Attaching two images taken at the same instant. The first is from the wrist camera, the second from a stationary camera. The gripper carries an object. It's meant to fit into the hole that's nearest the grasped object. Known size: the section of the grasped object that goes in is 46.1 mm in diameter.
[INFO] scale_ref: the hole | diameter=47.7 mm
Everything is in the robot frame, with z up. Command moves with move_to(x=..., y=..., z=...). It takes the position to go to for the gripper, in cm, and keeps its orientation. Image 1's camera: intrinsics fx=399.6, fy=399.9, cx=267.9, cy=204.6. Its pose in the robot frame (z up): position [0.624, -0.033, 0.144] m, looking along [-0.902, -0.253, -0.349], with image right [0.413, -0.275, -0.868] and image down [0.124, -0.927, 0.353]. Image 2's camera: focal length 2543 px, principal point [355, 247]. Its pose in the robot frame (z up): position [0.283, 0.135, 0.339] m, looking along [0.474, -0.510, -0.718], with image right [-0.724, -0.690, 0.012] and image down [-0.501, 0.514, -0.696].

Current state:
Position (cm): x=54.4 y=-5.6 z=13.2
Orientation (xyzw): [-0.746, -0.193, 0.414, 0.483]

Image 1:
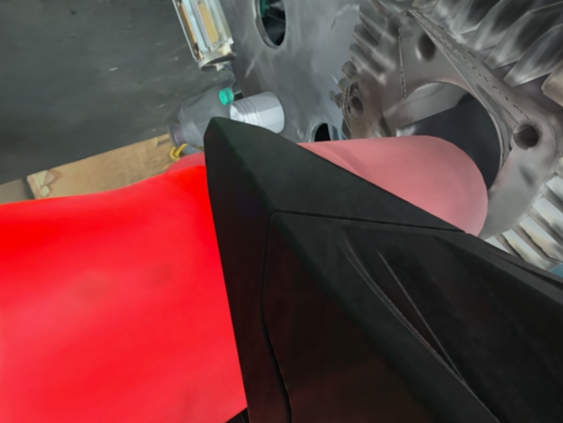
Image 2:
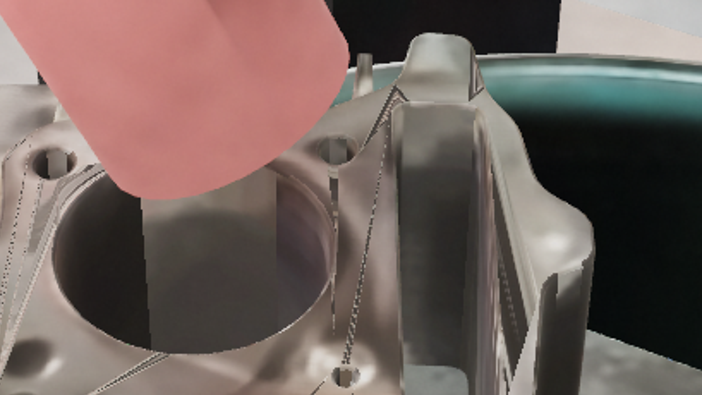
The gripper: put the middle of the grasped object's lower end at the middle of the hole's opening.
move_to(x=53.9, y=-4.2, z=11.1)
